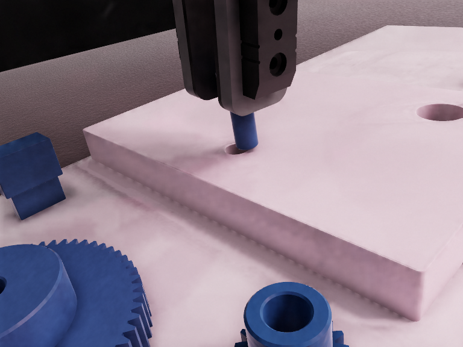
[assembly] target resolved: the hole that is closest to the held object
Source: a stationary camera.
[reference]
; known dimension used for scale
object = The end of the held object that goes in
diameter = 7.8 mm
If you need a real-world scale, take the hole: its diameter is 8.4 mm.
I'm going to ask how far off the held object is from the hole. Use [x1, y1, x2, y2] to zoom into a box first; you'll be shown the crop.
[200, 90, 300, 190]
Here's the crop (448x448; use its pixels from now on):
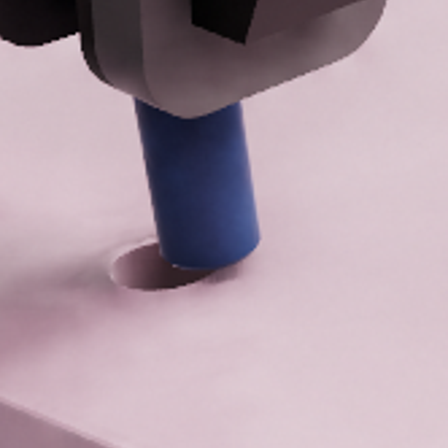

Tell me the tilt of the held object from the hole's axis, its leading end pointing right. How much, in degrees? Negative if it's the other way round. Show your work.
Leading end at (211, 248)
10 mm back along its center line: (191, 128)
If it were straight, that would be at (195, 126)
The difference has a component of 4.0 px left
At about 13.65 px/mm, that's 4.0 / 13.65 = 0.3 mm
Its upper end leans asin(0.3 / 10) = 2° that way, so its leading end points right
=> 2

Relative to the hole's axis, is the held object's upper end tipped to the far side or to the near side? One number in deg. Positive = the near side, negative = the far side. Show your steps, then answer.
Leading end at (211, 248)
10 mm back along its center line: (191, 128)
If it were straight, that would be at (195, 126)
The difference has a component of 1.5 px to the near side
At about 4.98 px/mm, that's 1.5 / 4.98 = 0.3 mm
Its upper end leans asin(0.3 / 10) = 2° that way, so its leading end points to the far side
=> 2

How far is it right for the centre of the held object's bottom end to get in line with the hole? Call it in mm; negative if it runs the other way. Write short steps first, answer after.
Leading end at (211, 248), hole at (165, 263)
Gap along the axis ≈ 1.2 mm
Pushed straight in, it lands at (213, 263)
Its miss has a component of 47.5 px right
Scale that way ≈ 13.08 px/mm
Offset = 47.5 / 13.08 = 3.6 mm
=> -3.6

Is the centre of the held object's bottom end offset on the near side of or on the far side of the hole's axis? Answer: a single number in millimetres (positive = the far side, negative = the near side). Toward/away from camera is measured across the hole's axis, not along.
-1.2

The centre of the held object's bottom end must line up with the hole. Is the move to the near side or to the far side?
Far side

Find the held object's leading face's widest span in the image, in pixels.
102

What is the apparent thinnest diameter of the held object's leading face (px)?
46

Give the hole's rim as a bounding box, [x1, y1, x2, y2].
[111, 239, 219, 288]

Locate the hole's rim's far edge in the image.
(162, 240)

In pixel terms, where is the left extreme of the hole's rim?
(110, 270)

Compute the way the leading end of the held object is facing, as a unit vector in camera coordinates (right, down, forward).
[0.16, 0.85, 0.50]

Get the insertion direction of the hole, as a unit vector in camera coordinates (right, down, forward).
[0.13, 0.87, 0.48]
